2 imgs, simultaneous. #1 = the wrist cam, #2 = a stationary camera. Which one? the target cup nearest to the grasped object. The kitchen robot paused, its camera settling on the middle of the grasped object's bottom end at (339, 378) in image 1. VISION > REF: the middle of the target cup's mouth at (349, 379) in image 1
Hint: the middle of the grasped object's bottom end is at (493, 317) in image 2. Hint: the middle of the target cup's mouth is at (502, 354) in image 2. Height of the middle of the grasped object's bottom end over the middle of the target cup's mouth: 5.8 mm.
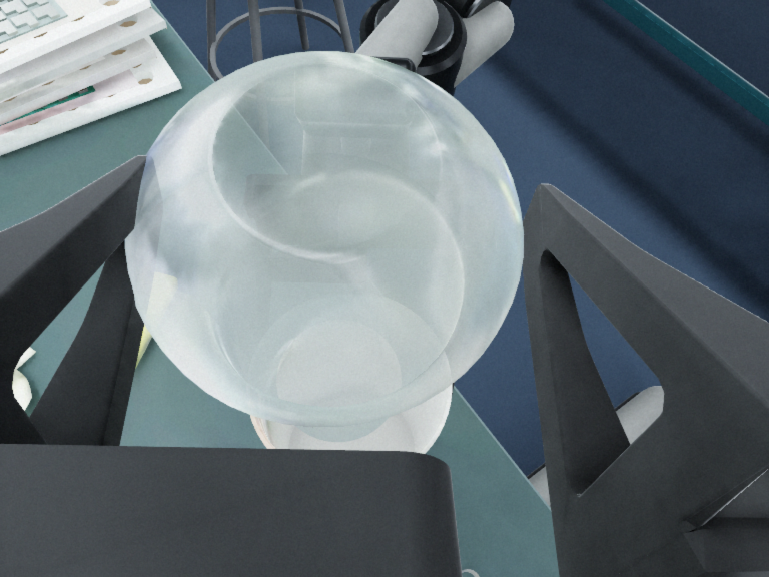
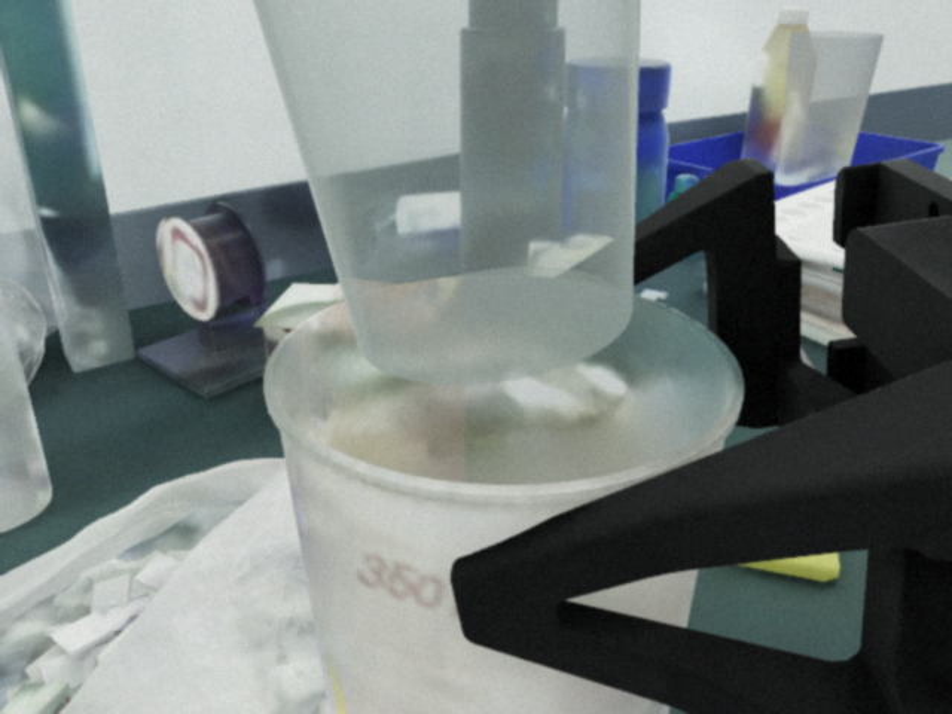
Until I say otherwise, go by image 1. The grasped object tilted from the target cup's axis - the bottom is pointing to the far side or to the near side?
Far side
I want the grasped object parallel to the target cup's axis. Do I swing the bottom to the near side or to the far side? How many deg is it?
7° to the near side
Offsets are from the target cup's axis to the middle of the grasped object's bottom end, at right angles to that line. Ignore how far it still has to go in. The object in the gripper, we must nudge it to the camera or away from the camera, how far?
Away from the camera, 1.5 mm.
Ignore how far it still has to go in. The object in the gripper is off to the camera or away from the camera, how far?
To the camera, 1.5 mm.
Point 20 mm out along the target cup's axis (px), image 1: (349, 361)
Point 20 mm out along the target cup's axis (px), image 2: (503, 253)
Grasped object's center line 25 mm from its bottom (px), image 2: (475, 188)
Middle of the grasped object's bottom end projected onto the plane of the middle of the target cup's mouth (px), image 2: (493, 344)
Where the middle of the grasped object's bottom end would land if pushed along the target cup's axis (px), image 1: (339, 383)
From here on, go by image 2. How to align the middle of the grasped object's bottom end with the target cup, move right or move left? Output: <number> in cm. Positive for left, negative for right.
-0.18
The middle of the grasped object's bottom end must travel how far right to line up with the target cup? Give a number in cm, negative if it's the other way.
0.18
